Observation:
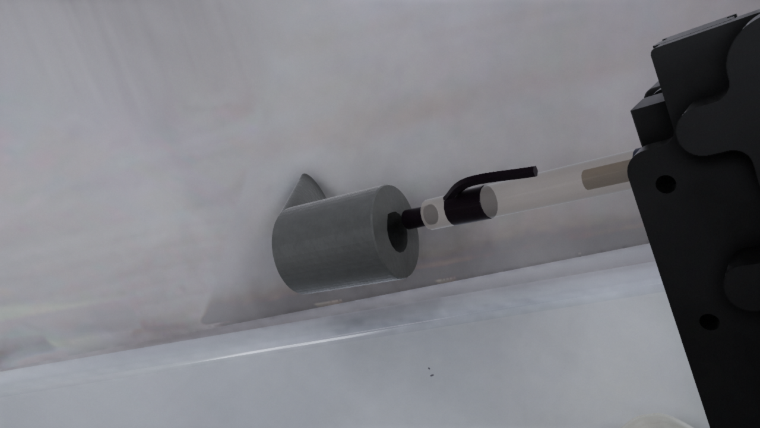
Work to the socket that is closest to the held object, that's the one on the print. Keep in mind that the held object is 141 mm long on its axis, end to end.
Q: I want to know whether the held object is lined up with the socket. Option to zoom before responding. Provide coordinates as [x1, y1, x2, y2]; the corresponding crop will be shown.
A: [350, 140, 520, 310]
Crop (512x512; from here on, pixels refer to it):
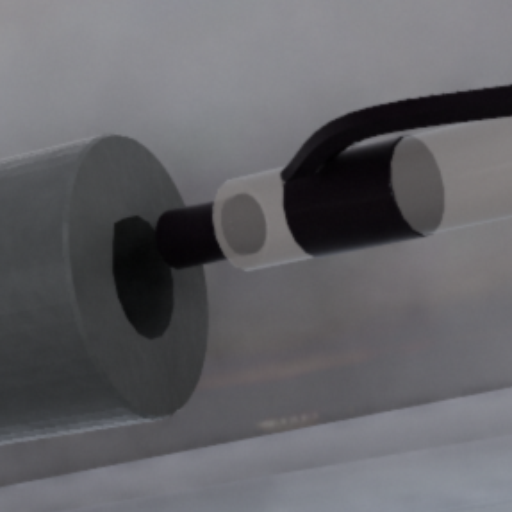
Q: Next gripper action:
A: Tilt the held object's back end 11° further from the camera, pivoting on its leading end. Move the held object 3 mm toward the bottom of the picture and 3 mm nearer to the camera. Then guide it straight in.
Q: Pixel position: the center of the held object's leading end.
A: (173, 240)
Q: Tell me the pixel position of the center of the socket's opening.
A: (142, 274)
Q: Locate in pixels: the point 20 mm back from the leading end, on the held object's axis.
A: (312, 209)
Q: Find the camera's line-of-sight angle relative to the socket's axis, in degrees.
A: 63
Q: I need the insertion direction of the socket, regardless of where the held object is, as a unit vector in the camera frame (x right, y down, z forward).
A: [-0.86, 0.18, 0.48]
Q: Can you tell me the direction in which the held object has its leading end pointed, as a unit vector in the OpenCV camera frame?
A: [-0.75, 0.18, 0.64]
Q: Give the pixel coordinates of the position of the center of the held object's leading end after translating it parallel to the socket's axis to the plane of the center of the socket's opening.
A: (149, 245)
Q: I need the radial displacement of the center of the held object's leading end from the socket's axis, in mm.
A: 5
